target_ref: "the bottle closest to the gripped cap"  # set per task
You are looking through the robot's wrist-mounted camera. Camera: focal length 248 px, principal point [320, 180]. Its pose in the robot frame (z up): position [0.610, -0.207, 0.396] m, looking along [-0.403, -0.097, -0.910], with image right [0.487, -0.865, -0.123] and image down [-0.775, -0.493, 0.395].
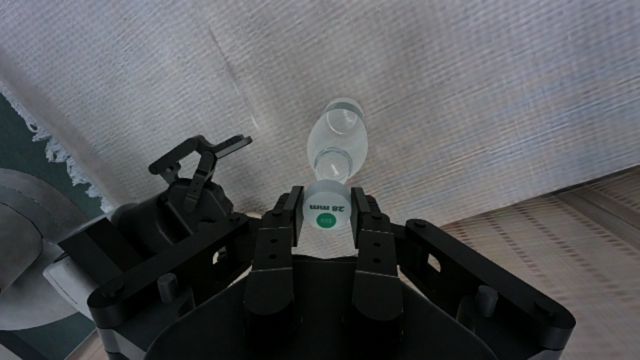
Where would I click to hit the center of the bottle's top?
[331, 173]
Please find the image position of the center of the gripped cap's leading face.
[327, 199]
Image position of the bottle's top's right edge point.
[348, 176]
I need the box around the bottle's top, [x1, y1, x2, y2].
[315, 157, 348, 188]
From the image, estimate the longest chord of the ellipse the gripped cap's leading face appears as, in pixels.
47 px
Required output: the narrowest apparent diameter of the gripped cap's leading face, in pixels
39 px
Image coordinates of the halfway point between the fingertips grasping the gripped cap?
[327, 204]
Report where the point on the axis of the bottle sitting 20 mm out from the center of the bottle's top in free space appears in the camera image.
[329, 183]
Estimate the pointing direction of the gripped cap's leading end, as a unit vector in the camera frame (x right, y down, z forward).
[0.04, -0.51, 0.86]
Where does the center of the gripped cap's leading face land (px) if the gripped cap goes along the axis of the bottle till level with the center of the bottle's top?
[331, 179]
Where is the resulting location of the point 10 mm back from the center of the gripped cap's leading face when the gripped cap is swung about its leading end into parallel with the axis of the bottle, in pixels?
[325, 206]
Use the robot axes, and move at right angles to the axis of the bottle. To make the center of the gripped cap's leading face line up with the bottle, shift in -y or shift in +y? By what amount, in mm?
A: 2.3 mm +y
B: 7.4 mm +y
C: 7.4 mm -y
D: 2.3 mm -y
A
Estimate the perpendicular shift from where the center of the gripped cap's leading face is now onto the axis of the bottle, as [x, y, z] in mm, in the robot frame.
[4.3, 2.3, 0.0]
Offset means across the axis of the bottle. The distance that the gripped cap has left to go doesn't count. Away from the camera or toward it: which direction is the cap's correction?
Toward the camera.
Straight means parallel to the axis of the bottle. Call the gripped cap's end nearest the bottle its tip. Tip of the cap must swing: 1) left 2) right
2
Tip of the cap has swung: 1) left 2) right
1
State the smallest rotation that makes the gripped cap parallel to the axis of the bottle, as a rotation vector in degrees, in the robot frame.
[-8, 4, 0]
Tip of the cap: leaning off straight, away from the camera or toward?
Toward
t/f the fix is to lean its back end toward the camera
true
